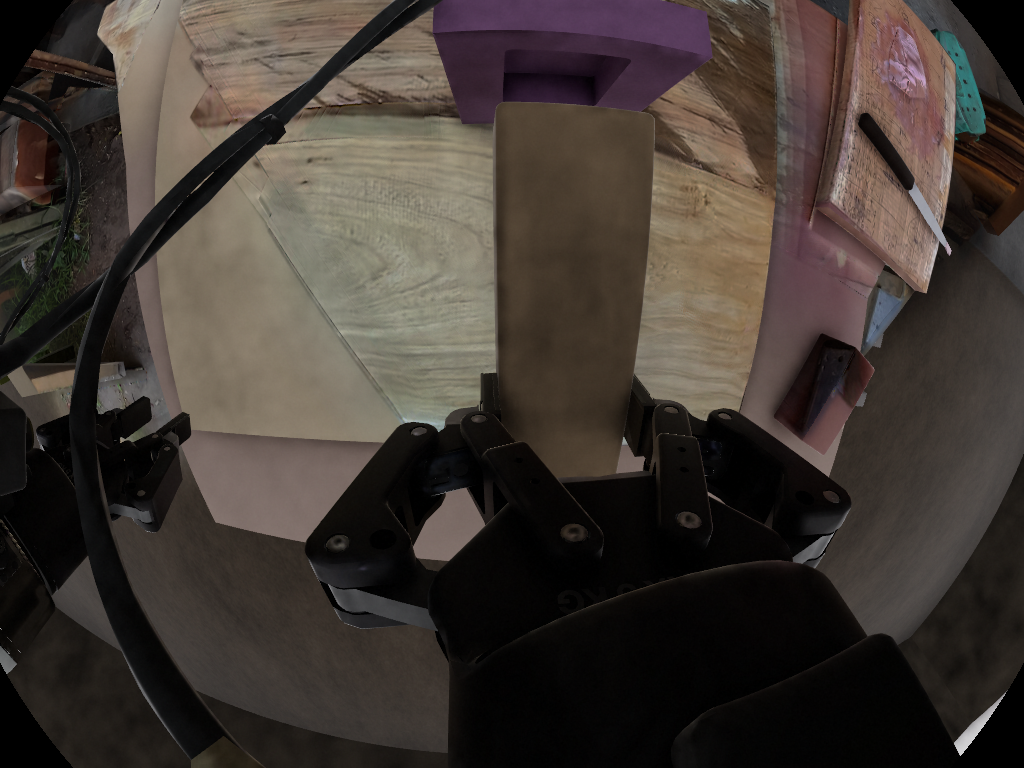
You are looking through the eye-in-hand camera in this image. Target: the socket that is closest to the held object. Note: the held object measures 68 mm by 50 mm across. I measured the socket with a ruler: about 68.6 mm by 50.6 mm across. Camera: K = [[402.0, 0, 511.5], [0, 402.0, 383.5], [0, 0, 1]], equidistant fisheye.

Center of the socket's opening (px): (558, 81)
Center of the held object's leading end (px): (560, 119)
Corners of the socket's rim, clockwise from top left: (504, 49), (633, 59), (594, 106), (502, 102)
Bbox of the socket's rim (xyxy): [502, 49, 633, 106]
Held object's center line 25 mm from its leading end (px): (559, 181)
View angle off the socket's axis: 68°
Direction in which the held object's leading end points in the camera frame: [0.00, -0.88, -0.47]
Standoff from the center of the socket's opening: 30.6 mm
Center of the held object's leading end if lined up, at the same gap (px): (559, 140)
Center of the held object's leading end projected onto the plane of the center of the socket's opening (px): (558, 51)

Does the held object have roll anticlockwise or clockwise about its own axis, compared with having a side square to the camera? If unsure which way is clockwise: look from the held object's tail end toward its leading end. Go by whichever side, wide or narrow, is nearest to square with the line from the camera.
Clockwise

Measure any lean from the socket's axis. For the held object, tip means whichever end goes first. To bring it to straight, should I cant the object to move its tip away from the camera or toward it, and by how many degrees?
Tip away from the camera, 7°

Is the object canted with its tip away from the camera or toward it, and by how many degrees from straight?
Tip toward the camera, 7°

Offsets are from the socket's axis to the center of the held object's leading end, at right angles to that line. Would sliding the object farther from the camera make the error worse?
No

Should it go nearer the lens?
No

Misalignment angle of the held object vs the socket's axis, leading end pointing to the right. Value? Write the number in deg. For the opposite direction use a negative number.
1

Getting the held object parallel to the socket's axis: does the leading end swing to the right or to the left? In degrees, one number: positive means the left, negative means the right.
1

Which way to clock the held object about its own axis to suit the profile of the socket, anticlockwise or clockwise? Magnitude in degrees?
1° anticlockwise
